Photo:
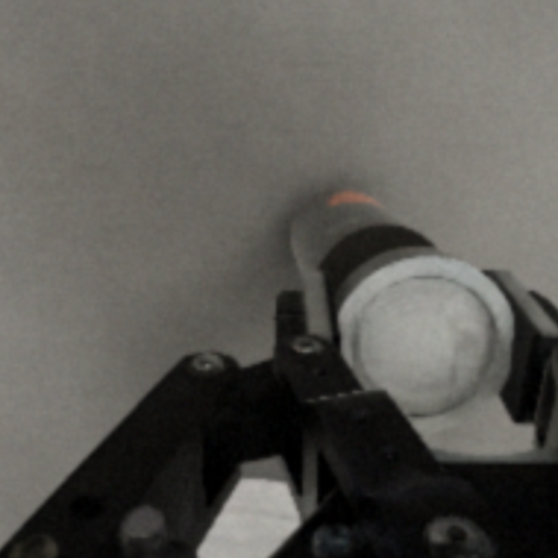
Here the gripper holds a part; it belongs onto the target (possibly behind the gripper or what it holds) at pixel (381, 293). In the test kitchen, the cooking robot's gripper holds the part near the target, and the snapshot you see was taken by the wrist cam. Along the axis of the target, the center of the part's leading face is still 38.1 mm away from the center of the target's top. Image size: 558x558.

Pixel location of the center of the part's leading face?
(411, 331)
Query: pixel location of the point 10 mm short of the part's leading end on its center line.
(420, 344)
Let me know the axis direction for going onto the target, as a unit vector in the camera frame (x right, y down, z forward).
[-0.04, -0.32, 0.95]
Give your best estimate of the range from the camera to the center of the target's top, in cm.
19.3 cm
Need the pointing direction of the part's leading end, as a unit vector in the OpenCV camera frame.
[0.02, -0.27, 0.96]
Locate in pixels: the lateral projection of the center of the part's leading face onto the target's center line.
(413, 337)
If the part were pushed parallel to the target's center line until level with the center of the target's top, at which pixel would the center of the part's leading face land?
(379, 288)
